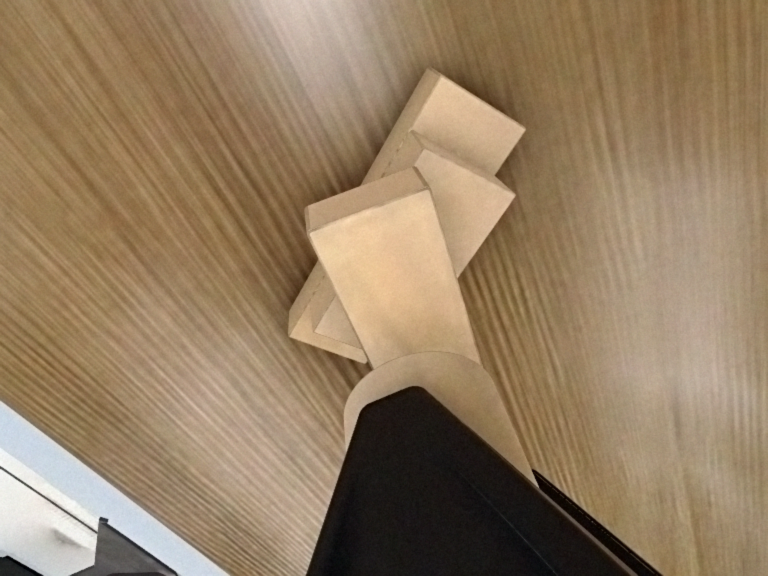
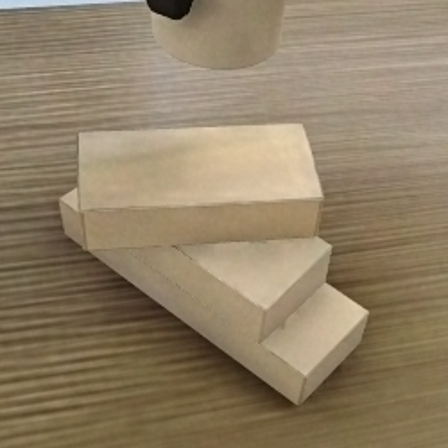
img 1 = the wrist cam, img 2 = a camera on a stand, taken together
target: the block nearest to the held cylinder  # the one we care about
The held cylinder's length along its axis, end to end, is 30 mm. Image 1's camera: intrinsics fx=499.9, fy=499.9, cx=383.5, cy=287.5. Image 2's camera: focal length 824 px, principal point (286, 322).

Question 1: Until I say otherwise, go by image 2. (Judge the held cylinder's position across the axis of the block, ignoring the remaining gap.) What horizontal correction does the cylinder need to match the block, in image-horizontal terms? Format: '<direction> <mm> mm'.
left 3 mm
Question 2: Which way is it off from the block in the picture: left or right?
Right
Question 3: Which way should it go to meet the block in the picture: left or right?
Left
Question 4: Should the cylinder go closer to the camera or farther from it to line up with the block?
Closer
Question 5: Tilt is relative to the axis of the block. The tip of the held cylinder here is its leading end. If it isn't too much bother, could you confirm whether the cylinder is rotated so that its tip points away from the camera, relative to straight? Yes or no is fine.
No
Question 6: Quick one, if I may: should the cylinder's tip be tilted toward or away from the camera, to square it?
Away
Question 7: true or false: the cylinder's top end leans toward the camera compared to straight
false
